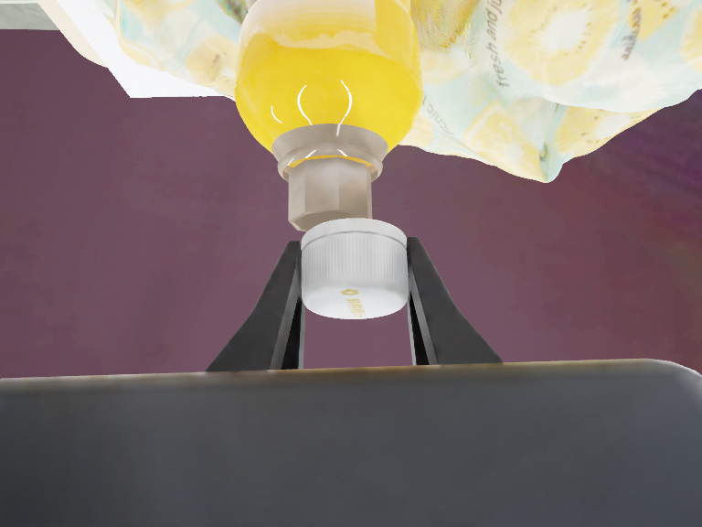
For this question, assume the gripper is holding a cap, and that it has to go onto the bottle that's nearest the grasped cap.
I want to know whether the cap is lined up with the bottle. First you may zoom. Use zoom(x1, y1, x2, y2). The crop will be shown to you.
zoom(250, 150, 450, 350)
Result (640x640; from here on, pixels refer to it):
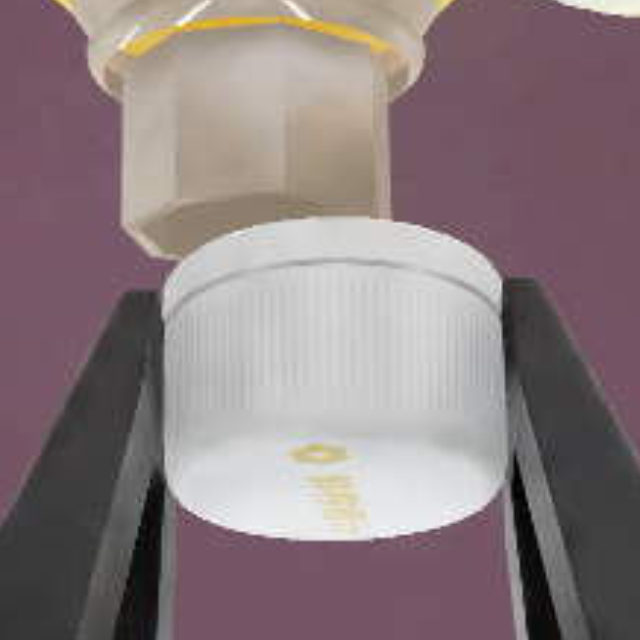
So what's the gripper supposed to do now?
Swing the cap's back end 11 deg to the far side, pivoting on its leading end. Move the cap 6.9 mm left and 3.6 mm to the far side. Then push it straight on.
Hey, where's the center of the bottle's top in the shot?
(258, 233)
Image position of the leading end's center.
(333, 296)
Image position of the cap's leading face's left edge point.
(163, 297)
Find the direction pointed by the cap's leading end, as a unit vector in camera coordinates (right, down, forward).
[-0.01, -0.92, 0.40]
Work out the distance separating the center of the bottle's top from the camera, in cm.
16.8 cm
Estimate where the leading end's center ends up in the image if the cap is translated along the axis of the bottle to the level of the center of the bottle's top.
(331, 220)
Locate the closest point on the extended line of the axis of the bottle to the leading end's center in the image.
(259, 307)
